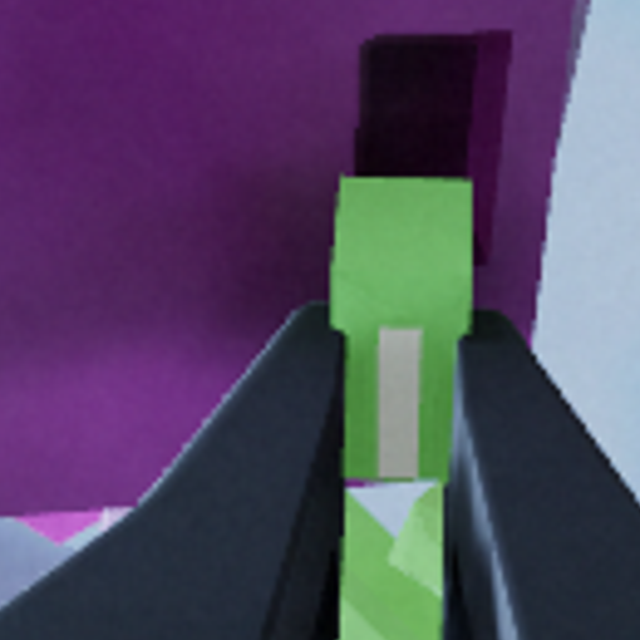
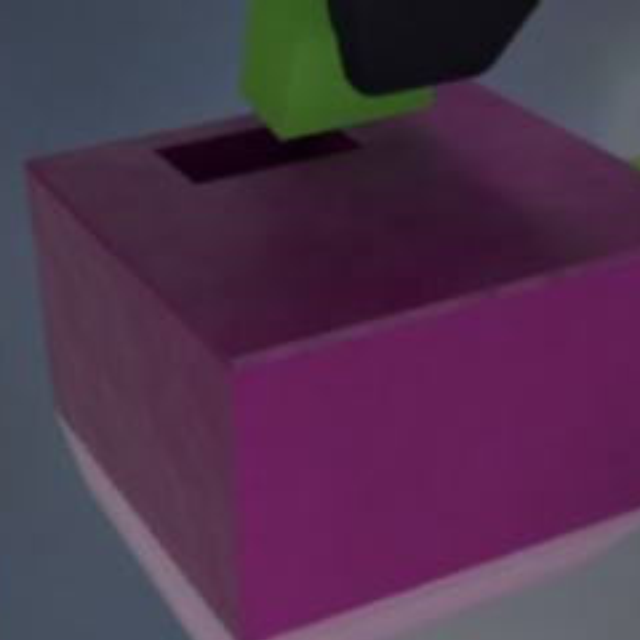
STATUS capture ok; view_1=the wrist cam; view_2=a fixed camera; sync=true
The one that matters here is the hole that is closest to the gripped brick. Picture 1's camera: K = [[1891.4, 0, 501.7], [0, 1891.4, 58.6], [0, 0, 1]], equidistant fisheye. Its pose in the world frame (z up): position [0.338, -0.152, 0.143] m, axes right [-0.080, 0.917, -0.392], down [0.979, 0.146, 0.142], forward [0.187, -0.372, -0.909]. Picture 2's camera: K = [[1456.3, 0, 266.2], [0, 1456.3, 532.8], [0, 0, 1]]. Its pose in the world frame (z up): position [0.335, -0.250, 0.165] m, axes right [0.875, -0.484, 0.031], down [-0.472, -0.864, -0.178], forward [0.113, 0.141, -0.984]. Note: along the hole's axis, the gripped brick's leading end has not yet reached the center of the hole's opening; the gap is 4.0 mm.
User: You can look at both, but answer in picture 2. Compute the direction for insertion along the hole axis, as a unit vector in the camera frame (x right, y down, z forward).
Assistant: [0.02, 0.80, 0.59]
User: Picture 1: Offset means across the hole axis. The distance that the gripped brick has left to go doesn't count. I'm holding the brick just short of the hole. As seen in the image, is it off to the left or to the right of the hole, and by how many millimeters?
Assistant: To the left, 4 mm
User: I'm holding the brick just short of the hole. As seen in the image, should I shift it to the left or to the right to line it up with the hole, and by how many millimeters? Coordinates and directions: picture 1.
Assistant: To the right, 4 mm
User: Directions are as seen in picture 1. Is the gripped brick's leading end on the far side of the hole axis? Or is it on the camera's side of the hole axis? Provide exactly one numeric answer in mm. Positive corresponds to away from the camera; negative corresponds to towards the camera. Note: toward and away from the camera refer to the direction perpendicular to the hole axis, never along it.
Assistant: 6
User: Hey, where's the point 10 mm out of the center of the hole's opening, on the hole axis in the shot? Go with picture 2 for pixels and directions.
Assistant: [256, 41]
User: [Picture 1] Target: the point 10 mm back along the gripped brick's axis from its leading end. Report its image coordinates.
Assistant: [399, 385]
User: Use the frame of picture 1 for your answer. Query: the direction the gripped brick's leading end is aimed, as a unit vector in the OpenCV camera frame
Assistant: [-0.02, -0.50, 0.87]
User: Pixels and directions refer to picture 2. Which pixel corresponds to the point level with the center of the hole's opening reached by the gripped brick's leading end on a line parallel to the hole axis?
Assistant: [334, 141]
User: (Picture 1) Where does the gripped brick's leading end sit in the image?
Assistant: [403, 284]
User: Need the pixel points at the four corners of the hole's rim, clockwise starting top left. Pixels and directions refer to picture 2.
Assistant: [152, 149], [316, 115], [365, 147], [195, 185]
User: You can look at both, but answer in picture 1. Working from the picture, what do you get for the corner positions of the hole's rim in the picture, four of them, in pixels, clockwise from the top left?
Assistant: [362, 37], [513, 30], [488, 264], [348, 275]
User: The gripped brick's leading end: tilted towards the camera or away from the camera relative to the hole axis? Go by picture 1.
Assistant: away
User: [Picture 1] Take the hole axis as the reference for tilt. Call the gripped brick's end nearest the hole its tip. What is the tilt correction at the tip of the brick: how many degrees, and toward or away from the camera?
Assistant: 4° toward the camera
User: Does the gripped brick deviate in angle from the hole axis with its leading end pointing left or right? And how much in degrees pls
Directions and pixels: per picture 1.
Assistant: right, 13 degrees
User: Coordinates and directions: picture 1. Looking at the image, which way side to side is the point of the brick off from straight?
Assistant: Right
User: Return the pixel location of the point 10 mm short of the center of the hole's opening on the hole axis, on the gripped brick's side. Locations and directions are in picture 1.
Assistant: [467, 245]
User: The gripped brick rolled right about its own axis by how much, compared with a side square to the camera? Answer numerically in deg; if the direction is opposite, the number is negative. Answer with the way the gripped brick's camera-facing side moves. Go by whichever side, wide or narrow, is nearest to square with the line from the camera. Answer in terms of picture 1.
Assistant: -1
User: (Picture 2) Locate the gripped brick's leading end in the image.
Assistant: [334, 100]
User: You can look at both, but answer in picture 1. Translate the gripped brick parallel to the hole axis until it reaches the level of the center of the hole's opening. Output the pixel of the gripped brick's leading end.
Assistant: [390, 248]
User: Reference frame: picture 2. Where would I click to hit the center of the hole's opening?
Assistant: [259, 148]
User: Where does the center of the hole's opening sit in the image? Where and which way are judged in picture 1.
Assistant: [428, 156]
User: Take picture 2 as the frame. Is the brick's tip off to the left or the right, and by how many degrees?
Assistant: The left, 8°
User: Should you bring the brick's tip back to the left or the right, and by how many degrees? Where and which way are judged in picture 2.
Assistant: The right, 8°
